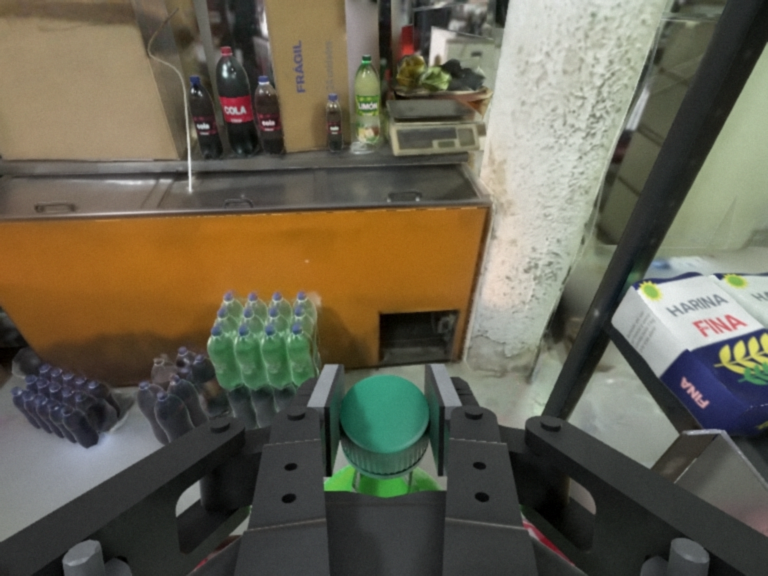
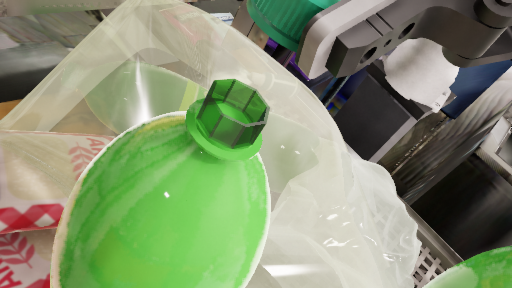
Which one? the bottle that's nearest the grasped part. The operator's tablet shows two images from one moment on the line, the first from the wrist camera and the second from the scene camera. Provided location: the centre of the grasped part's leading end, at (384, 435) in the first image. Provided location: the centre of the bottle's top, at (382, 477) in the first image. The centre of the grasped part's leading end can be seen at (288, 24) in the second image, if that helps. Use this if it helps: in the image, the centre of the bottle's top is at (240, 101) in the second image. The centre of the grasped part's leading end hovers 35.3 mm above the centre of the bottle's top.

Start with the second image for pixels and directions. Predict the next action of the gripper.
Swing the grasped part's upper end 2° left, pivoting on its lower end. Shift the grasped part 1.2 mm left and 2.7 mm closer to the camera. Then guide it straight on.
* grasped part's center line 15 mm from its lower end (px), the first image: (384, 411)
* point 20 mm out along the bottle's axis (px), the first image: (383, 451)
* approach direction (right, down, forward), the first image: [-0.01, 0.79, 0.61]
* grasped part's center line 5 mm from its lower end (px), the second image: (296, 12)
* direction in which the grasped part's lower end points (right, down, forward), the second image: [-0.47, 0.63, 0.62]
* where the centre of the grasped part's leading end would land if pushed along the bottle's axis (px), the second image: (244, 99)
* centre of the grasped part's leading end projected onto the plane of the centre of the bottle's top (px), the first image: (383, 484)
